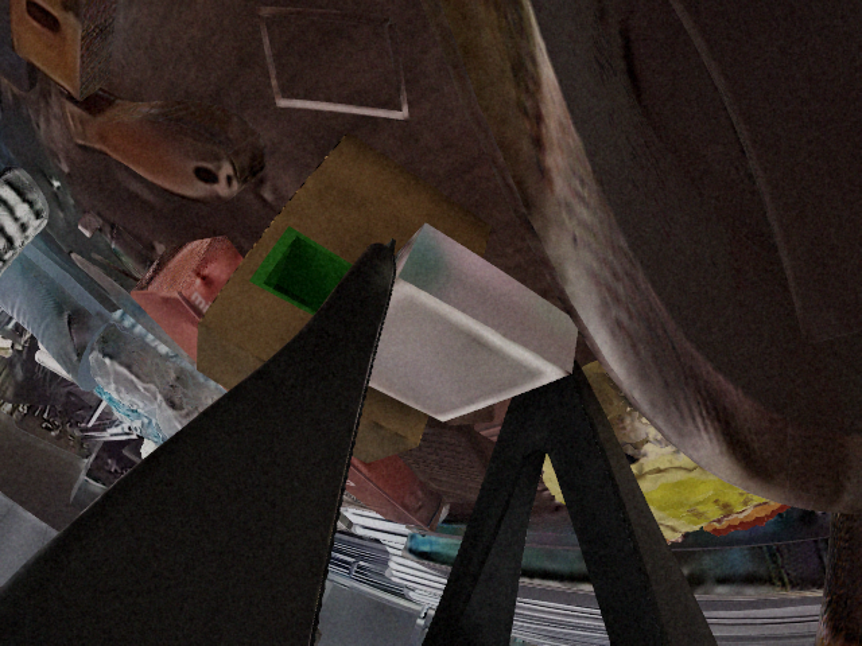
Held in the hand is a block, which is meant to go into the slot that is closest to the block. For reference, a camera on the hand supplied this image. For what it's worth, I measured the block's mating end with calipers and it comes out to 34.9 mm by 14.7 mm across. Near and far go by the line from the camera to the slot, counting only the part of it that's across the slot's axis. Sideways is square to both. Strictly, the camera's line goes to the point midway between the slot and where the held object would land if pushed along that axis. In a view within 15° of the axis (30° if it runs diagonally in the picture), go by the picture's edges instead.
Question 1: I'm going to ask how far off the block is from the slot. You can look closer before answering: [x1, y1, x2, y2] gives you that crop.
[200, 190, 600, 590]
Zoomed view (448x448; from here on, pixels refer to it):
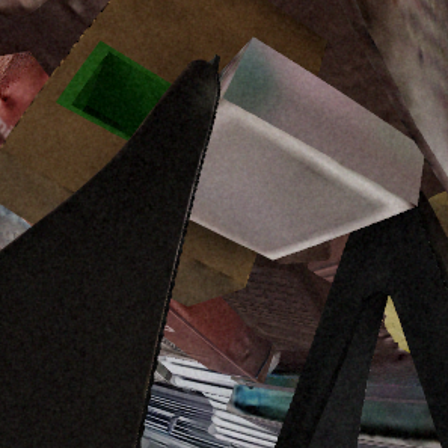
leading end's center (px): [215, 203]
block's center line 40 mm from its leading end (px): [323, 133]
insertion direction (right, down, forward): [-0.48, 0.39, 0.79]
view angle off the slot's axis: 33 deg
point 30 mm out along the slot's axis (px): [214, 45]
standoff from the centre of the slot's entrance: 0 mm
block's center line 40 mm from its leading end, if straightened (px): [319, 125]

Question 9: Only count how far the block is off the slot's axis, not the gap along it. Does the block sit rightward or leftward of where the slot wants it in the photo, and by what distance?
Rightward, 22 mm

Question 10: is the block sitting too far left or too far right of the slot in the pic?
too far right

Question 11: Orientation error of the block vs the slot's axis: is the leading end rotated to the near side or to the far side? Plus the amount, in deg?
far side, 1 deg

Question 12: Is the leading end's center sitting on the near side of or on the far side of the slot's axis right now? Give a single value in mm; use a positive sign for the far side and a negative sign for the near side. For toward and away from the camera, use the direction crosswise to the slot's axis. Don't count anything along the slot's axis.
-6

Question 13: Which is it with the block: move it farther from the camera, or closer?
Move it farther from the camera, 6 mm.

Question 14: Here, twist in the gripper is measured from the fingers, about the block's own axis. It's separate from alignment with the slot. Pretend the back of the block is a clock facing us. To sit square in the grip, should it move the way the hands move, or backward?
It should move backward, 4°.

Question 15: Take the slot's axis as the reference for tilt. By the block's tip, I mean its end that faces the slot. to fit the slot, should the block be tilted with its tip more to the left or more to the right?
right

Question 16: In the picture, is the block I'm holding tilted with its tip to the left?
Yes
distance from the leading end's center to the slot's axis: 23 mm
